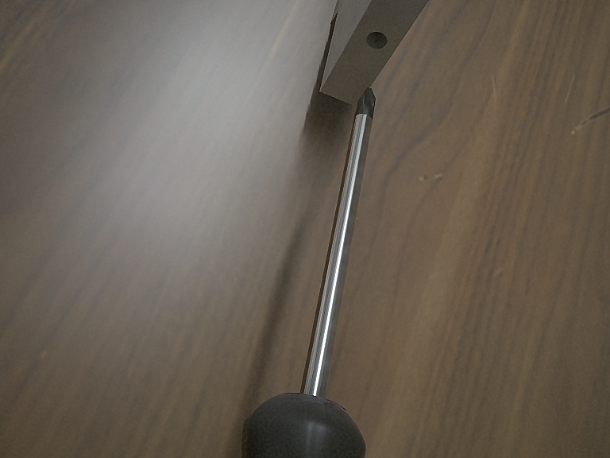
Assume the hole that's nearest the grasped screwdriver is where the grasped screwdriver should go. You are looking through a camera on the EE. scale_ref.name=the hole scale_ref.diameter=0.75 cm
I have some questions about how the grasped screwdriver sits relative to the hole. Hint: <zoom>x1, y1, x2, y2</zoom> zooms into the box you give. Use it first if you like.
<zoom>300, 0, 490, 190</zoom>
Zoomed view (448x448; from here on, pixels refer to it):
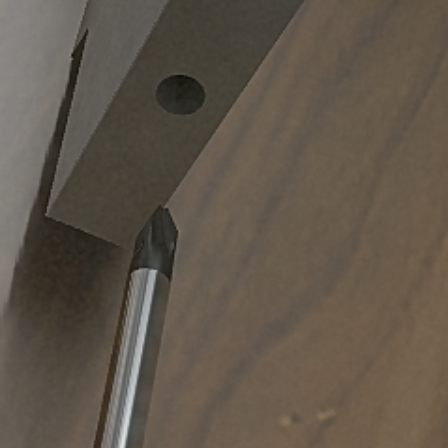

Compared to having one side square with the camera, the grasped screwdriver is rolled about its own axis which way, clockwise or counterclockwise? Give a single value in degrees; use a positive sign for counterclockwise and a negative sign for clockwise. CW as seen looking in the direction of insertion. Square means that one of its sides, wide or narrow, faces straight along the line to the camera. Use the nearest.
-18

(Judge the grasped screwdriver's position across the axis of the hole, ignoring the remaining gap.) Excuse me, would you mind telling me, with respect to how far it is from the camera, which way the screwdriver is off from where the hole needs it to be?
Too near the camera

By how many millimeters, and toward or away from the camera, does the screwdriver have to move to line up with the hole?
2.4 mm away from the camera.
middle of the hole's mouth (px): [180, 95]
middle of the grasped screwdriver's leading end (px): [162, 209]
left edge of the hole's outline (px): [155, 91]
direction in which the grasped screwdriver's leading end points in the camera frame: [0.19, -0.84, 0.51]
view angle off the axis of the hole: 40°
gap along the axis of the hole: 26.3 mm
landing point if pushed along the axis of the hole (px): [183, 82]
